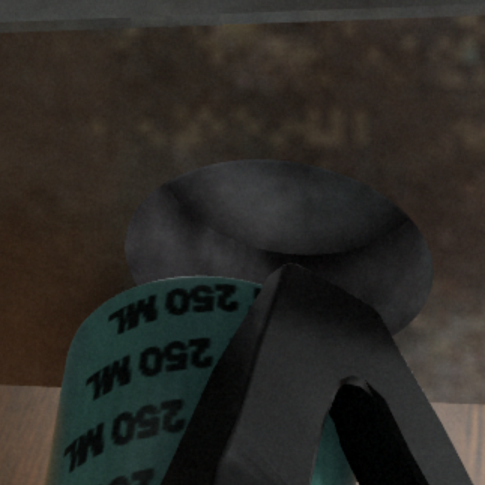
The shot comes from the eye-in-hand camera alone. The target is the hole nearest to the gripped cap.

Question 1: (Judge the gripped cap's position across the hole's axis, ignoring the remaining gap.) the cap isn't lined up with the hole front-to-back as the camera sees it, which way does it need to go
forward, toward the camera
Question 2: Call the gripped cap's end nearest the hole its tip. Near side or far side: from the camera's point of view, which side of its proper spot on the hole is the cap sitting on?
Far side
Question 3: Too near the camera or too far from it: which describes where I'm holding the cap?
Too far from it.
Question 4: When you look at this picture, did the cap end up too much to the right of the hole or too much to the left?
left
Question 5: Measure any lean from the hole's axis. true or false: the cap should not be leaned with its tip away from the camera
true
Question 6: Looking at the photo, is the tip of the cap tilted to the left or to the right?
To the left.
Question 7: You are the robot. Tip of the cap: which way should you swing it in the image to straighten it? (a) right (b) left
a
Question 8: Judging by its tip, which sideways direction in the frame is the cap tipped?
Left
